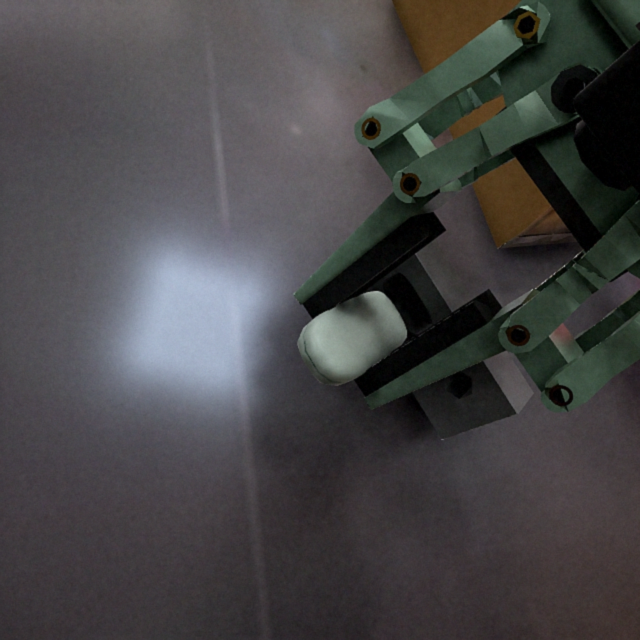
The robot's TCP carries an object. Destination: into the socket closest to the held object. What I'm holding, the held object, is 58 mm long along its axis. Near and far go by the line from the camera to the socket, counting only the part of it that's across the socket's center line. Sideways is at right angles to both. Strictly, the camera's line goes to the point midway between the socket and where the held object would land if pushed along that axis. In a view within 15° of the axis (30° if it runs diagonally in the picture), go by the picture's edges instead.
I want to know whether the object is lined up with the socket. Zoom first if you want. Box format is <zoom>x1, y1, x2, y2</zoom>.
<zoom>250, 210, 450, 410</zoom>
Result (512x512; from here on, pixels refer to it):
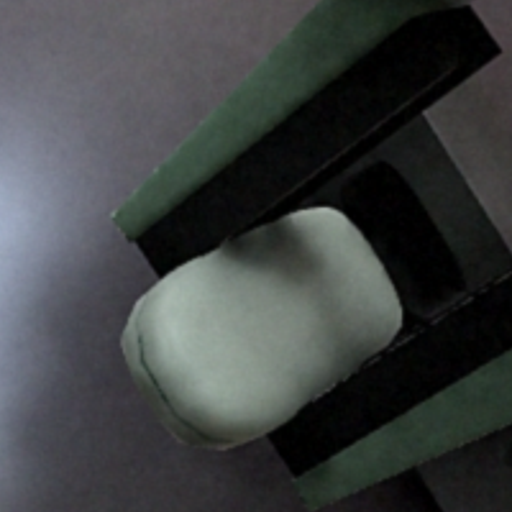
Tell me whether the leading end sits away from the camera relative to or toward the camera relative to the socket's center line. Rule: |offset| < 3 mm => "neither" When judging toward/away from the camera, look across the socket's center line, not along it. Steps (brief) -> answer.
Leading end at (369, 263), socket at (401, 239)
Gap along the axis ≈ 3.4 mm
Pushed straight in, it lands at (380, 256)
Its miss has a component of 27.1 px away from the camera
Scale that way ≈ 5.25 px/mm
Offset = 27.1 / 5.25 = 5.2 mm
Final answer: Away
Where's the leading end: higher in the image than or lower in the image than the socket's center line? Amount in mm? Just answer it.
Lower, 0.5 mm
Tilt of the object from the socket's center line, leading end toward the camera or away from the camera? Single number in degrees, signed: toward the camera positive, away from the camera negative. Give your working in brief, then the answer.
Leading end at (369, 263)
50 mm back along its center line: (194, 367)
If it were straight, that would be at (172, 387)
The difference has a component of 27.9 px toward the camera
At about 5.43 px/mm, that's 27.9 / 5.43 = 5.1 mm
Its rear end leans asin(5.1 / 50) = 6° that way, so its leading end points away from the camera
Final answer: -6
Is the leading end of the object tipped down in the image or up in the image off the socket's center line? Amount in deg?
Down, 1 deg
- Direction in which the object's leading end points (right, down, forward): [0.55, -0.27, 0.79]
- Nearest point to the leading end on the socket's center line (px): (390, 246)
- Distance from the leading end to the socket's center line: 5.2 mm
